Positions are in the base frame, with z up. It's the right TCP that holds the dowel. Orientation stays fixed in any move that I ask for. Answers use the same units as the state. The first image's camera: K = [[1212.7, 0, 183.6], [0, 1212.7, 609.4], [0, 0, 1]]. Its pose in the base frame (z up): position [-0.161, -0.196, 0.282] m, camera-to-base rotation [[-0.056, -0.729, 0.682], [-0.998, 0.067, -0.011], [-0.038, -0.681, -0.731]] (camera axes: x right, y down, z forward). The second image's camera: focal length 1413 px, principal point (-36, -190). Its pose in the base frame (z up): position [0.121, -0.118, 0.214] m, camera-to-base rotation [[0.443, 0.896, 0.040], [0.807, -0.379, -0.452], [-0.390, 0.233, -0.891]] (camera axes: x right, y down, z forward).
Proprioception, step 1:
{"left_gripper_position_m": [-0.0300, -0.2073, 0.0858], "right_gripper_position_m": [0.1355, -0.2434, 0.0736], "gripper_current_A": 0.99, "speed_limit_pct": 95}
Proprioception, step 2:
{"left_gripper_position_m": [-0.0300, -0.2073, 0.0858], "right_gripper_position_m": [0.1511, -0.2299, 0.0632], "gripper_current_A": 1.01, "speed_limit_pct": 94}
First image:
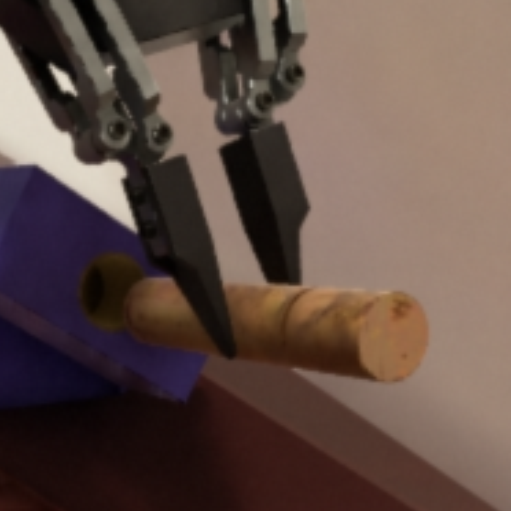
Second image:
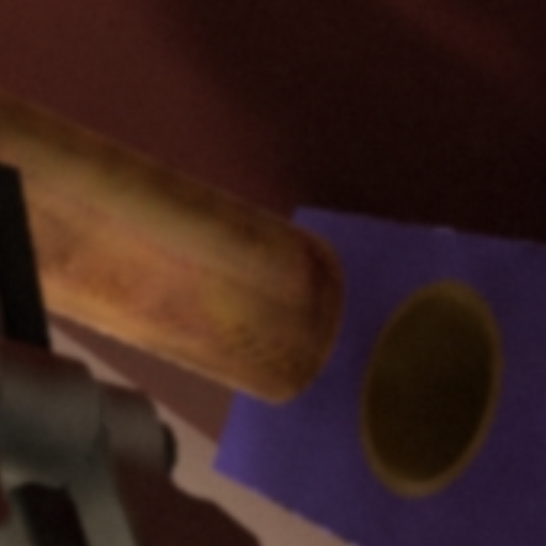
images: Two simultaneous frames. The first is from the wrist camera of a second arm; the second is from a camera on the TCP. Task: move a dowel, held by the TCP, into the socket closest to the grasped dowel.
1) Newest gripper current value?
1.01 A

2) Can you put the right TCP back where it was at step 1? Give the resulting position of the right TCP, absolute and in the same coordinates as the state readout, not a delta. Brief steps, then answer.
Now at [0.1511, -0.2299, 0.0632]
Move by [-0.0156, -0.0135, 0.0104]
x: 0.1511 - 0.0156 = 0.1355
y: -0.2299 - 0.0135 = -0.2434
z: 0.0632 + 0.0104 = 0.0736
So: [0.1355, -0.2434, 0.0736]

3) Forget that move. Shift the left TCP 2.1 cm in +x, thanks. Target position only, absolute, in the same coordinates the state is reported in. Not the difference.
[-0.0090, -0.2073, 0.0858]

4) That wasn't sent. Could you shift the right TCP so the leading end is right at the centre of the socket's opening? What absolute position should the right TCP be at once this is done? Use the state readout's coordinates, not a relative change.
[0.1642, -0.2169, 0.0636]
